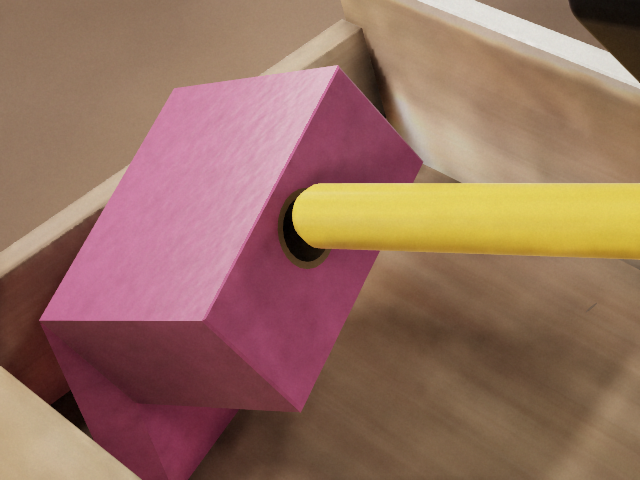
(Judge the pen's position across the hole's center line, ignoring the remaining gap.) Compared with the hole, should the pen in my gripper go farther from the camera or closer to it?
It should go farther from the camera.
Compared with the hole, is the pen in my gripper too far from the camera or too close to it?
It's too close to the camera.
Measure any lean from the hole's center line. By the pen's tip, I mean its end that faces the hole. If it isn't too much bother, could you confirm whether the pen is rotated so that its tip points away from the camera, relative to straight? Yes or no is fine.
No
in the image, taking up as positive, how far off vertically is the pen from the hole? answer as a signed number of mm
+3 mm
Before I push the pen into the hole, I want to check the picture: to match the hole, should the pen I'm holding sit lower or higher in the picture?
lower
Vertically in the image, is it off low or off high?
High
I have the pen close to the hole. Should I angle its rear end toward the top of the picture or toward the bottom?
Top
